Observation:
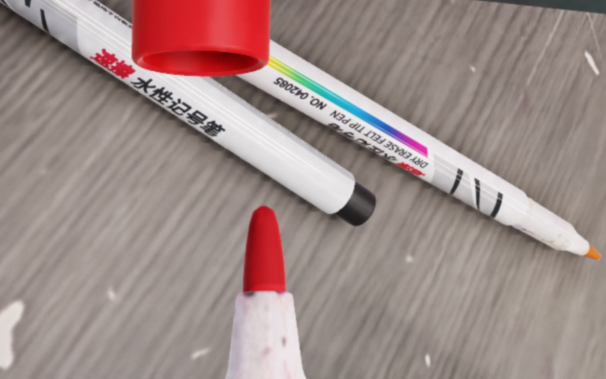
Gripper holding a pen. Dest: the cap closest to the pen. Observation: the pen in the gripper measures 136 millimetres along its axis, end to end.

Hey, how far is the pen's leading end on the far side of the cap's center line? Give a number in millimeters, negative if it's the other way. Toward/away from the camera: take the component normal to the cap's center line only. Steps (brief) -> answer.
Leading end at [263, 206], cap at [200, 64]
Gap along the axis ≈ 11.0 mm
Pushed straight in, it lands at [263, 76]
Its miss has a component of 12.2 px farther from the camera
Scale that way ≈ 2.4 px/mm
Offset = 12.2 / 2.4 = 5.1 mm
Final answer: 5.1

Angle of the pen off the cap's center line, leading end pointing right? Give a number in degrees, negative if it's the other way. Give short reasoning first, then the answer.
Leading end at [263, 206]
10 mm back along its center line: [264, 333]
If it were straight, that would be at [263, 332]
The difference has a component of 0.2 px left
At about 12.6 px/mm, that's 0.2 / 12.6 = 0.0 mm
Its back end leans asin(0.0 / 10) = 0° that way
Final answer: 0

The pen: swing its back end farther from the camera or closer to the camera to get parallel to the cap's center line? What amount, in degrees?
13 degrees farther
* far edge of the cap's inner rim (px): [203, 75]
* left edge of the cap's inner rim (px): [142, 63]
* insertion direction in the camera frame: [-0.01, -0.98, 0.19]
